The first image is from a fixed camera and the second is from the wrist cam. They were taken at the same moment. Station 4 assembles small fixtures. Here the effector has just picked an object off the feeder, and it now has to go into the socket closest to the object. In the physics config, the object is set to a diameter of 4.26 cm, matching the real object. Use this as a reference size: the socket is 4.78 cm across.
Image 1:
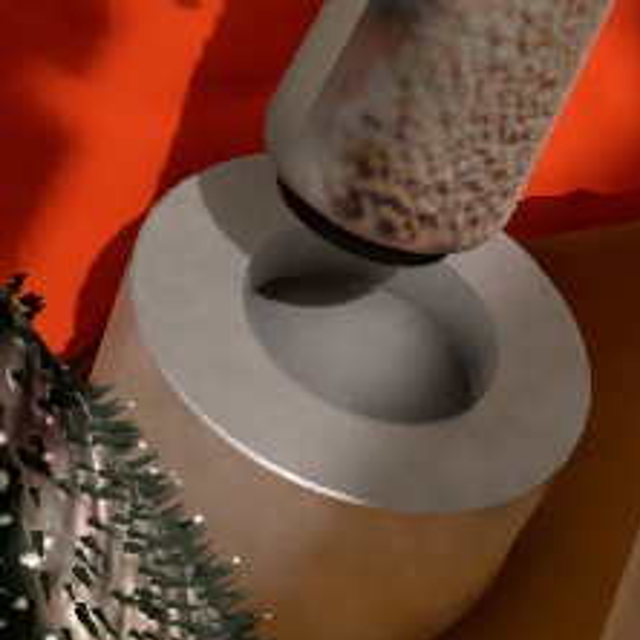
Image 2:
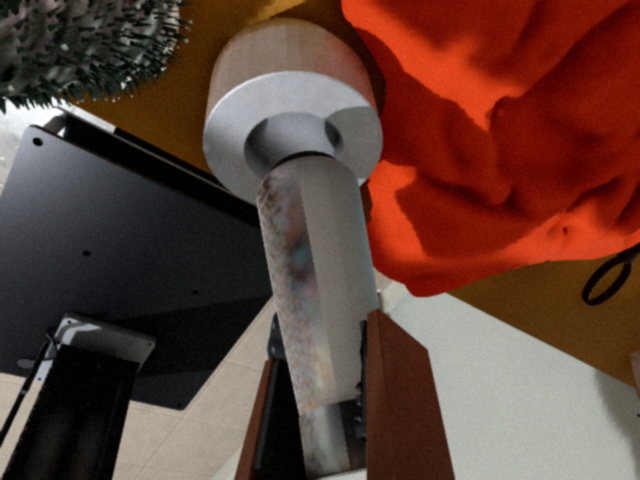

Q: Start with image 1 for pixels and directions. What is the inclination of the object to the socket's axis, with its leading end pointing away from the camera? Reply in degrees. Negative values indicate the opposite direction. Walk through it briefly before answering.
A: If it were straight, the object would be seen about 50° from end-on
It's seen about 57° from end-on
Its tail end leans 57 - 50 = 7° farther from the camera, so its leading end points closer to the camera
=> -7
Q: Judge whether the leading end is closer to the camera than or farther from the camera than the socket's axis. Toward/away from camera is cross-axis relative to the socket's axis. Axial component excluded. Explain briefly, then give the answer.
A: Image 1: leading end at (367, 206), socket at (375, 319)
Image 2: leading end at (304, 176), socket at (294, 153)
Let g be the gap along the axis, d the offset away from image 1's camera, and s the offset to the right in image 1
s ≈ -9.4 mm
In image 1 it looks 16.6 mm out along the axis: 0.73 g + 0.68 d + 0.01 s = 16.6
In image 2 it looks 3.9 mm across the axis (right is positive): 0.84 d - 0.55 s = 3.9
Solving: g = 24.3 mm, d = -1.5 mm
=> closer
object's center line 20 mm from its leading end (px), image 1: (414, 114)
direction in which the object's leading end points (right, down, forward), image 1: [-0.50, 0.67, 0.55]
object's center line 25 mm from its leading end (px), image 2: (313, 225)
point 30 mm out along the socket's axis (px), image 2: (297, 200)
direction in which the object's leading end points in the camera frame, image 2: [-0.16, -0.86, 0.49]
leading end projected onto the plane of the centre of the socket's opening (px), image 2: (302, 138)
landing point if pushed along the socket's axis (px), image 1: (324, 301)
